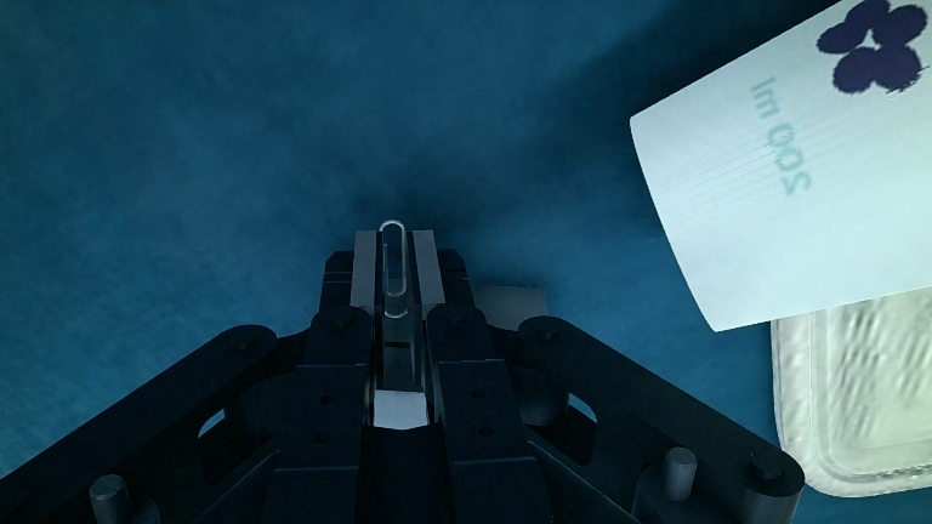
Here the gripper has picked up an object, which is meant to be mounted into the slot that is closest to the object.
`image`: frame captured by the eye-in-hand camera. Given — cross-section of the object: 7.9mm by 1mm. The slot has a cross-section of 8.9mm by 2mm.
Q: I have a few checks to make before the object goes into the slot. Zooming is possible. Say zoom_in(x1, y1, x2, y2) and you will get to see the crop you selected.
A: zoom_in(330, 170, 530, 370)
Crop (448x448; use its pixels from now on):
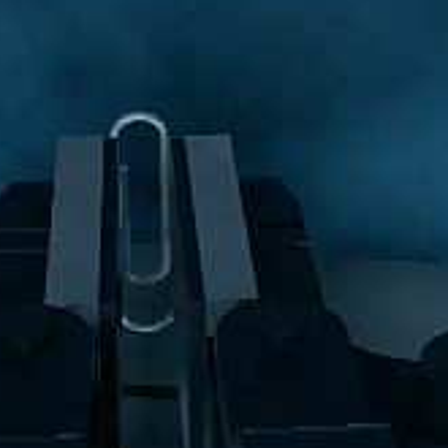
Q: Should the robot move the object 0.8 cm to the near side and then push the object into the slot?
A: Not yet. Swing the object's back end 12° to the near side, pivoting on its leading end. Twist it 8° clockwise, as seen from its back end. Then make that move, and slide it straight in.
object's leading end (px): (146, 331)
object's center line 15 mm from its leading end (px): (145, 219)
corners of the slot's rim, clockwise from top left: (111, 382), (186, 387), (185, 400), (109, 395)
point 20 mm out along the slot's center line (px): (150, 261)
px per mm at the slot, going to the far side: 6.1
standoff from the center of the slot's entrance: 0.2 cm
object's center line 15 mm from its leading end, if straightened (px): (148, 234)
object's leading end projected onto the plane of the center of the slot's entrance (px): (146, 344)
